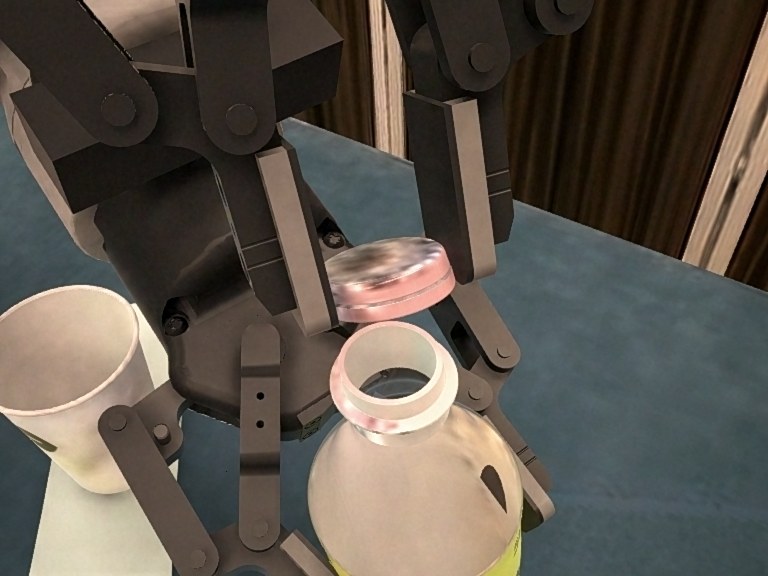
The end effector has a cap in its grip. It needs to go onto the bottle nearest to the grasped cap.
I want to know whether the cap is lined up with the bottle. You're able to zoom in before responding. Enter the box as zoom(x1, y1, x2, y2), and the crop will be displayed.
zoom(250, 170, 540, 460)
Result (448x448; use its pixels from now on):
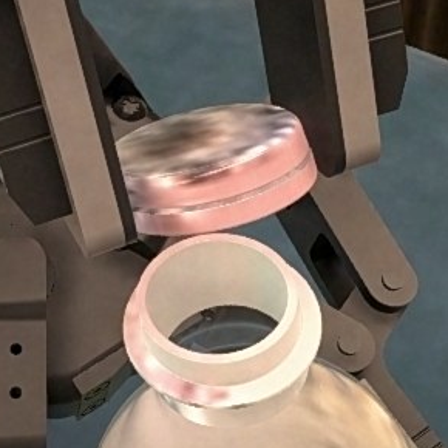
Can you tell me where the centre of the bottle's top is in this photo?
(216, 294)
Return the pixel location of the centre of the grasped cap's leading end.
(215, 191)
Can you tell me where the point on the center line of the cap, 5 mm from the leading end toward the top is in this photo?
(207, 158)
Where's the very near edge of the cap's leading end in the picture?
(210, 233)
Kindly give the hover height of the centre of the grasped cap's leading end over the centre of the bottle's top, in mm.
23.6 mm
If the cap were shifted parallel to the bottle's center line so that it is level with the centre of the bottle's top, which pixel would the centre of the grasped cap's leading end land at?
(222, 295)
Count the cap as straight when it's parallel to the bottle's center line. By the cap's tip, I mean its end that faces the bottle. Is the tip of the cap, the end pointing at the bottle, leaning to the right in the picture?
Yes
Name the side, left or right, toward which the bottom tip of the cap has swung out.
right
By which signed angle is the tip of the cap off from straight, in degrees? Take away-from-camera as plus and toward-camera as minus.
-27°
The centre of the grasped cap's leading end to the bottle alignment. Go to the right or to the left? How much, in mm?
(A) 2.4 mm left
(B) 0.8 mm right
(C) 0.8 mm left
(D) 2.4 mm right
C
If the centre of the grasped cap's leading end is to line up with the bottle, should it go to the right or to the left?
left
